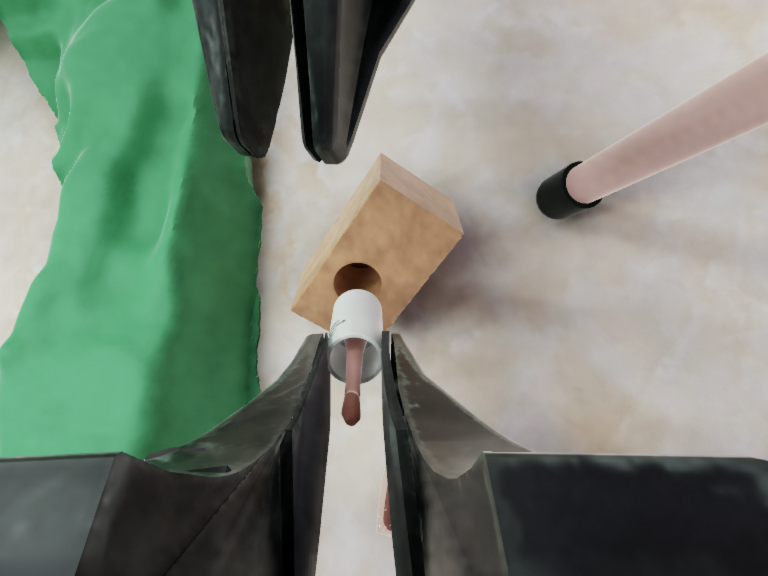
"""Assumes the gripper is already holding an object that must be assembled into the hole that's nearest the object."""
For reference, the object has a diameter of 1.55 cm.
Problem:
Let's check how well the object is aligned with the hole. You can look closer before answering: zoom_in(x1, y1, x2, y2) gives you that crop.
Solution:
zoom_in(260, 180, 580, 500)
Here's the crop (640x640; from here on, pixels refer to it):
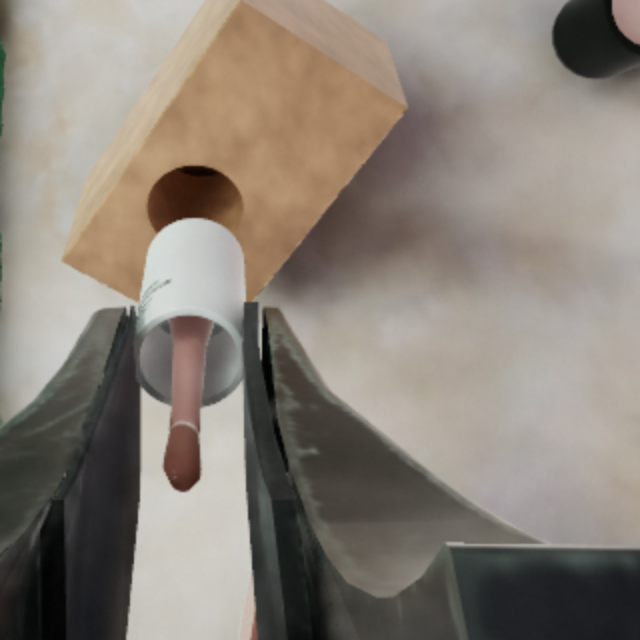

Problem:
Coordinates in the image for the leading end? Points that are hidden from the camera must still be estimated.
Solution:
(195, 260)

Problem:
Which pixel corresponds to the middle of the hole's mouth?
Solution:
(195, 208)

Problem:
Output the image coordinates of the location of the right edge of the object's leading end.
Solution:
(243, 264)

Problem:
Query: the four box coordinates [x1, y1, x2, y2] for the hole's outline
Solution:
[147, 165, 243, 250]

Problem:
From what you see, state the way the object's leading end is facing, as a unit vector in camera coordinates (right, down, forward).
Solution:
[-0.02, -0.38, 0.92]

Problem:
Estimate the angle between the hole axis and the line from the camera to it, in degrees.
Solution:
28.8

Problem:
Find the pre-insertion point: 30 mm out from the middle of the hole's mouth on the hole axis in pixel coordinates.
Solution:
(186, 301)

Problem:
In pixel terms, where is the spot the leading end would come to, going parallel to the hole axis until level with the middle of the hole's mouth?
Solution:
(201, 191)

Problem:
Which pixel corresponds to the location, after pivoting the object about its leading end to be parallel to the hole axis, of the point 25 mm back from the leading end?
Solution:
(187, 354)

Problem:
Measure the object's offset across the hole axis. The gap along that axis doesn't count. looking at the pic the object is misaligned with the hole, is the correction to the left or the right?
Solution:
to the left

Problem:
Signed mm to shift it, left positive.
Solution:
0.8 mm

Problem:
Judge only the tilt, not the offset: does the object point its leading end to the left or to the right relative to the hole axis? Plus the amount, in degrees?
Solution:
0.5° left

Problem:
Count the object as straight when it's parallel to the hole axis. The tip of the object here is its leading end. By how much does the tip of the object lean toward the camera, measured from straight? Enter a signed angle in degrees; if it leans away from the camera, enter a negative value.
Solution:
-6.7°

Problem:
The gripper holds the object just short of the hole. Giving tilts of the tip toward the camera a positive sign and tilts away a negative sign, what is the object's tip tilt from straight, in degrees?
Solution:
-6.7°

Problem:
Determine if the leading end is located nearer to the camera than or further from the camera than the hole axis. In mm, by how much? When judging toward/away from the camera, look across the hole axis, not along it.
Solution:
3.6 mm nearer

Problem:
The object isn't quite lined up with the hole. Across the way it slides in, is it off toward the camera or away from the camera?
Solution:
toward
